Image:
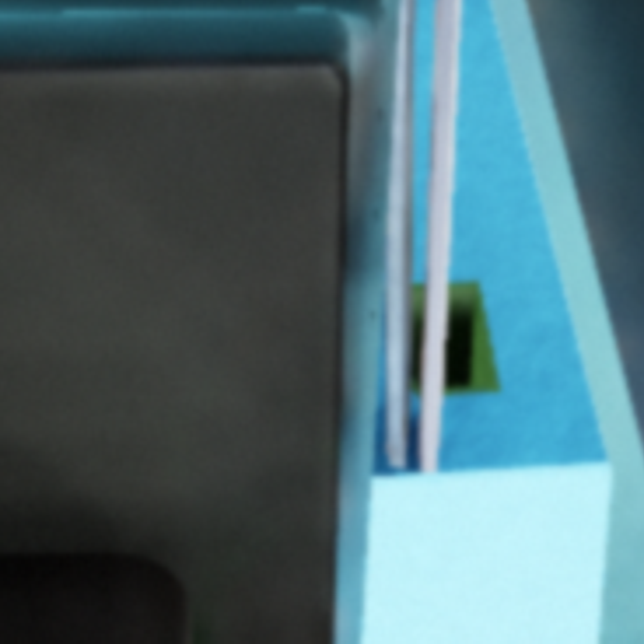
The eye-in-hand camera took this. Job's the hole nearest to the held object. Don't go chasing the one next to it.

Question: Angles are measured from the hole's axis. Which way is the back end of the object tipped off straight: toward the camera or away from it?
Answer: The back end is tipped toward the camera.
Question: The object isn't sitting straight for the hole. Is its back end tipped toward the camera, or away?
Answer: Toward
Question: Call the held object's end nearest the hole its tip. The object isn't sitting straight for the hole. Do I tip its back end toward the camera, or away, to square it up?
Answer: Away
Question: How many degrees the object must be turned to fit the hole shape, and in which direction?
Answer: 13° counterclockwise
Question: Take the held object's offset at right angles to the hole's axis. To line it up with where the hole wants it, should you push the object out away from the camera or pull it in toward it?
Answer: Push out
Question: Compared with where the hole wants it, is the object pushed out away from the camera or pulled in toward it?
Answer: Pulled in
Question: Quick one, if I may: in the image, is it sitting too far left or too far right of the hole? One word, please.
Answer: left
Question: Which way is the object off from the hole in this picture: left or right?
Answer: left
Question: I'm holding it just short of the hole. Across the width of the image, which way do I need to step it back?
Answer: To the right.
